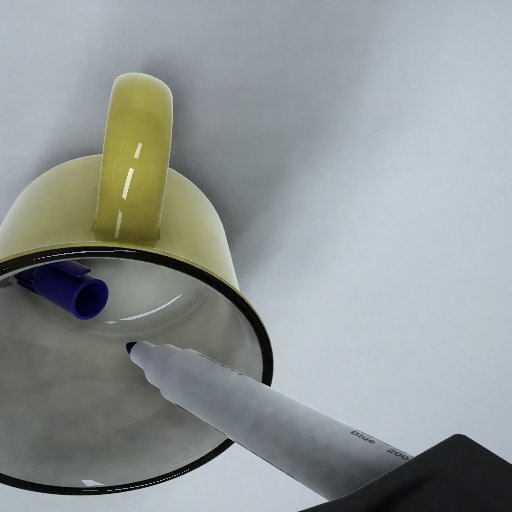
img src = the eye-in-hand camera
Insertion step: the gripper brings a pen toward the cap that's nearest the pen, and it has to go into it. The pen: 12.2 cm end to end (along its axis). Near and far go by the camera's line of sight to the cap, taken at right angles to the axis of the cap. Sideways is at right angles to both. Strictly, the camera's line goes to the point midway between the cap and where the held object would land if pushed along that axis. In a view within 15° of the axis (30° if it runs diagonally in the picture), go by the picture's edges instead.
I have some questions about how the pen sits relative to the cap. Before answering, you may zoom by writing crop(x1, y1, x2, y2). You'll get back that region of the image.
crop(0, 250, 190, 440)
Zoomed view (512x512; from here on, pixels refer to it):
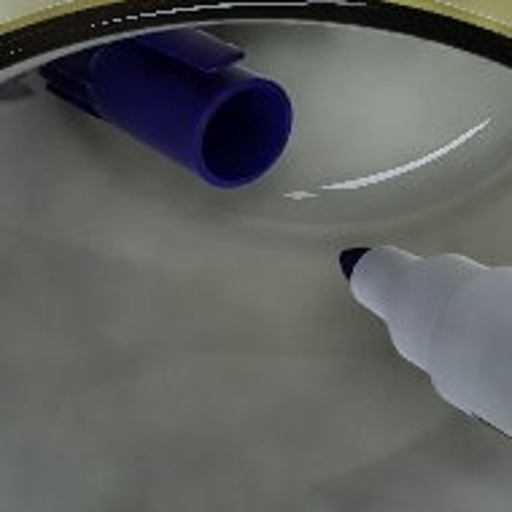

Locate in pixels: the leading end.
(343, 256)

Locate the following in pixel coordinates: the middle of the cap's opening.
(245, 134)

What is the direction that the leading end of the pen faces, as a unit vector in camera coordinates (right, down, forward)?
[-0.73, -0.16, 0.66]

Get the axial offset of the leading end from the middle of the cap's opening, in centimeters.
2.56

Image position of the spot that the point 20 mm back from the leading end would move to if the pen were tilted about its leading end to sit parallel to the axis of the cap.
(462, 324)

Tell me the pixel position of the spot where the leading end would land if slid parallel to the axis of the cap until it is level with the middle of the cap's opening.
(214, 181)

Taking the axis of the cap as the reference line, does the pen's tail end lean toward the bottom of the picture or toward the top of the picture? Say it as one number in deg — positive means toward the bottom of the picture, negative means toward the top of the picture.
-1

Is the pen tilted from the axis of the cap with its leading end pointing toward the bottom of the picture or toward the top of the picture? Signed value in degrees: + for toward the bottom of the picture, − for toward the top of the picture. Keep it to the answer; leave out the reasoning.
1

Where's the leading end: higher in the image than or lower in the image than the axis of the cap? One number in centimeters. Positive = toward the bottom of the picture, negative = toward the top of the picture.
0.72

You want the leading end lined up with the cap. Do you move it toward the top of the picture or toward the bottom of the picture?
Up

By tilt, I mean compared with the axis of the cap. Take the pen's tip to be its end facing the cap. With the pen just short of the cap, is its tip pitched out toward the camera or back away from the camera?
Back away from the camera

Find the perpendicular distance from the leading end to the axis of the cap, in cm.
0.72
